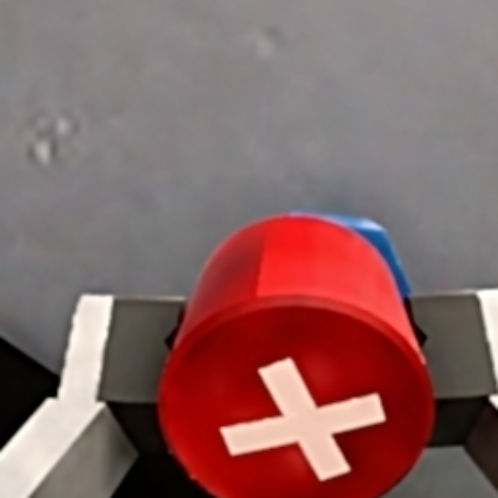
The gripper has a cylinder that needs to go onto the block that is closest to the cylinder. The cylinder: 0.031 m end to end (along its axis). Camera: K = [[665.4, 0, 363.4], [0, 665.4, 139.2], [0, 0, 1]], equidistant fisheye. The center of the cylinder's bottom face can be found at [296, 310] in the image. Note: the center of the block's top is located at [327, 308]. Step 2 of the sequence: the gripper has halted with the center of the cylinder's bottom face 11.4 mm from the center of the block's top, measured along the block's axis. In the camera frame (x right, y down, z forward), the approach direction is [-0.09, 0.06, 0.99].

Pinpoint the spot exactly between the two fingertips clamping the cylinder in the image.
[296, 311]

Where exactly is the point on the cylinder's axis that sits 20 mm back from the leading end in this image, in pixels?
[296, 376]

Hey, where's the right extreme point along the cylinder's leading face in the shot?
[397, 309]

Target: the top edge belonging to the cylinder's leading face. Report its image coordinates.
[295, 213]

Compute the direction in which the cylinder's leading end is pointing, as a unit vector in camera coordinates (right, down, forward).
[-0.09, -0.16, 0.98]

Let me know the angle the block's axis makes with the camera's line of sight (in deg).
11°

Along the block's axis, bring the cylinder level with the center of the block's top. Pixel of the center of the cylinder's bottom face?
[297, 297]

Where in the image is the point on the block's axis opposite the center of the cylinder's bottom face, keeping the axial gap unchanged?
[330, 322]

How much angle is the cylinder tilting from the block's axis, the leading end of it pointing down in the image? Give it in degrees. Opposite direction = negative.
-13

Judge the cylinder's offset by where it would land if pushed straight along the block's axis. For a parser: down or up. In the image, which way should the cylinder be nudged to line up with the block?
down

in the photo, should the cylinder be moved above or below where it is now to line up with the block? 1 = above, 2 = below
2

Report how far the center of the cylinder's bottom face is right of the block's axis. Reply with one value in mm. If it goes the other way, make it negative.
-5

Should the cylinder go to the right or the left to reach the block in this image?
The right
